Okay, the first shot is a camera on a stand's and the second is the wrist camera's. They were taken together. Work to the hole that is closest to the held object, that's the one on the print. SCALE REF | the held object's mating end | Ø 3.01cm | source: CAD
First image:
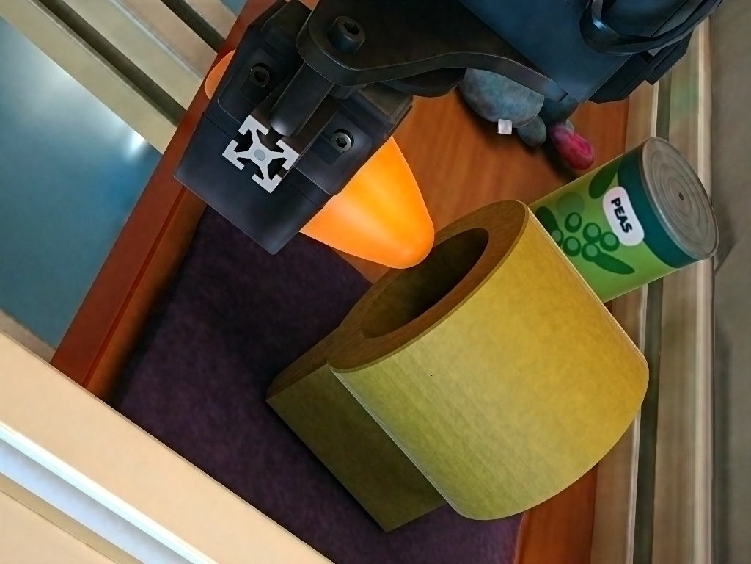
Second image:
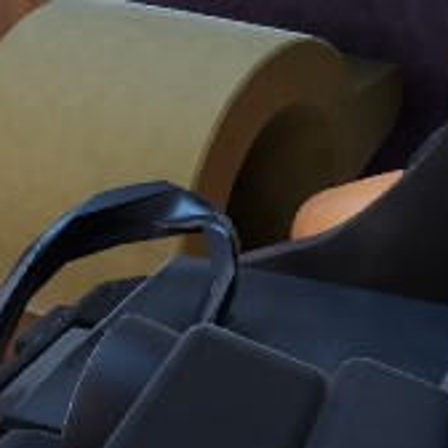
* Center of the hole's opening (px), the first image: (423, 281)
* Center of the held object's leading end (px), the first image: (424, 257)
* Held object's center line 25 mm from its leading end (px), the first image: (340, 179)
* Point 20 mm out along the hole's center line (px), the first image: (366, 213)
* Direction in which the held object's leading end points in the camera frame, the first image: [0.73, 0.65, 0.22]
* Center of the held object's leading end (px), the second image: (294, 229)
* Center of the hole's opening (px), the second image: (281, 213)
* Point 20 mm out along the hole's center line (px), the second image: (397, 245)
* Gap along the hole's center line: 5 mm
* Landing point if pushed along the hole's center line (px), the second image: (267, 221)
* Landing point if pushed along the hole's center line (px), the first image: (438, 273)
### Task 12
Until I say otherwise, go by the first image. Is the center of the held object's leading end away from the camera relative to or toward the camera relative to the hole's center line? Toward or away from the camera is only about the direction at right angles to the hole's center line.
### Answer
Toward
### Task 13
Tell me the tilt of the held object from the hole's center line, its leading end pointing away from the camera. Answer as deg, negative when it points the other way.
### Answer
-1
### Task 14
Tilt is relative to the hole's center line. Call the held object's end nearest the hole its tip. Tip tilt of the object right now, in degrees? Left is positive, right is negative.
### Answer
-8°
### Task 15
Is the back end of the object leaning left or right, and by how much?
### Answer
Left, 8°
